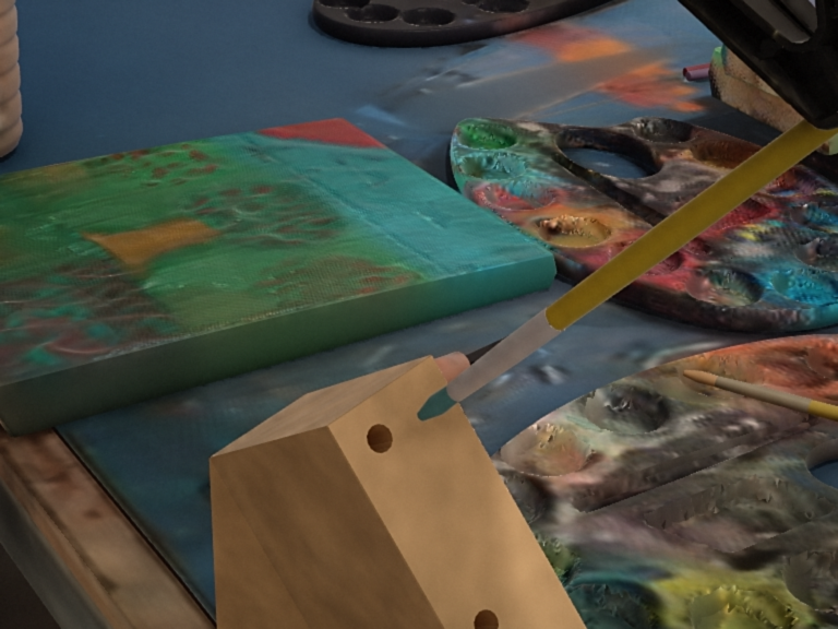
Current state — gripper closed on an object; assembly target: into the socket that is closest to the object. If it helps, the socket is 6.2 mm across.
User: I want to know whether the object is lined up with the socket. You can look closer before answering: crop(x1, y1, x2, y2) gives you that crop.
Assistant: crop(330, 350, 540, 560)
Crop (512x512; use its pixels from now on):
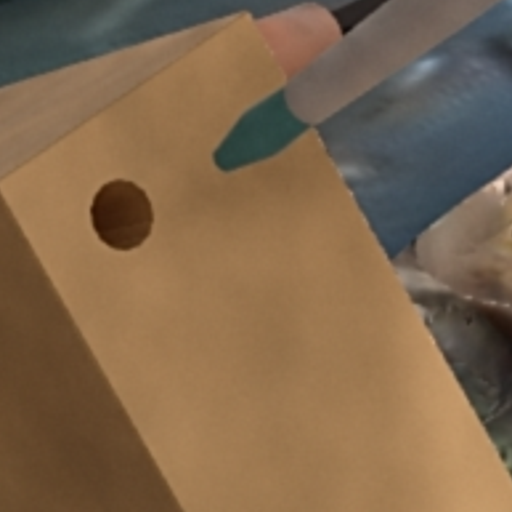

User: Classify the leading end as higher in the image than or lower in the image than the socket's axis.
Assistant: higher

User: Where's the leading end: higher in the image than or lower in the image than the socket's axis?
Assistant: higher

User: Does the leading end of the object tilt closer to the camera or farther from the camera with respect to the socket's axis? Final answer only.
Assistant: closer

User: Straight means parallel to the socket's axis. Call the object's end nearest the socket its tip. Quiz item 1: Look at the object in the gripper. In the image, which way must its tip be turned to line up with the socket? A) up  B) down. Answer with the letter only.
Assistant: A

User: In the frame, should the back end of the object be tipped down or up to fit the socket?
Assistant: down

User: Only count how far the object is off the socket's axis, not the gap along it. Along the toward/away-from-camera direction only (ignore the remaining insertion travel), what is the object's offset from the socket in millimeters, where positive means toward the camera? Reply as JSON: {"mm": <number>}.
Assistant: {"mm": -4.2}

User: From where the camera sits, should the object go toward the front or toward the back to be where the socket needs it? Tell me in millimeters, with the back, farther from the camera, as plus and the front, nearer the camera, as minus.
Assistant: -4.2 mm

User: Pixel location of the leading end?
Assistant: (220, 162)

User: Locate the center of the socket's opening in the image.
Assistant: (122, 215)

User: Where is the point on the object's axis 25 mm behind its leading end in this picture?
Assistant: (401, 30)

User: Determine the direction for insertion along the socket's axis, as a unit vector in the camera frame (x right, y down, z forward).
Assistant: [-0.49, 0.18, 0.85]

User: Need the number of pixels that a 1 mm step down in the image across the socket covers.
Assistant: 11.6

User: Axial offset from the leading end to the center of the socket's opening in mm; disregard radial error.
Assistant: 11.3 mm

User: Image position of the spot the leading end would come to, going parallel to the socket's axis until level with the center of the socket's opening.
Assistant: (156, 179)
